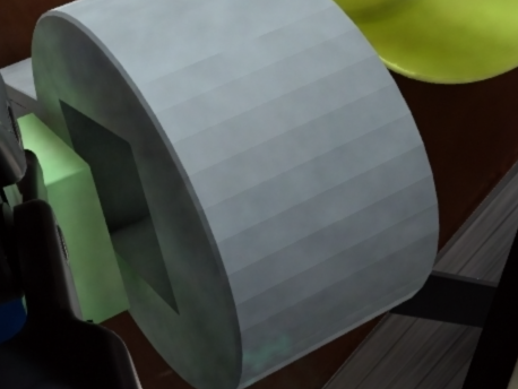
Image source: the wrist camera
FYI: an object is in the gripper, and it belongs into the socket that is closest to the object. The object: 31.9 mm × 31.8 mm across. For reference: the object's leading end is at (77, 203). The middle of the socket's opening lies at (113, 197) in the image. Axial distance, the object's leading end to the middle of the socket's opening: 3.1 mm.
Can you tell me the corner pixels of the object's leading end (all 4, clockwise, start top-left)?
(31, 111), (89, 164), (131, 309), (69, 232)
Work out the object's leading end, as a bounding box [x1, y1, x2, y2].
[31, 111, 131, 309]
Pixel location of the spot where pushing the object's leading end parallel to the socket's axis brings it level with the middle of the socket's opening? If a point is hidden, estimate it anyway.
(91, 197)
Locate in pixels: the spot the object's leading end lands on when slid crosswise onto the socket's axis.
(98, 203)
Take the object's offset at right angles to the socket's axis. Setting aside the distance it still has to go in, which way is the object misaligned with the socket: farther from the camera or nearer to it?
Farther
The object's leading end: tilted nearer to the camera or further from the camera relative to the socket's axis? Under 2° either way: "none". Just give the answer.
none
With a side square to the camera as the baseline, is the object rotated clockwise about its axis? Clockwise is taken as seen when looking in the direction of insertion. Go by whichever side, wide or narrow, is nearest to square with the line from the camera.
yes
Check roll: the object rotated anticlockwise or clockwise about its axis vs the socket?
clockwise
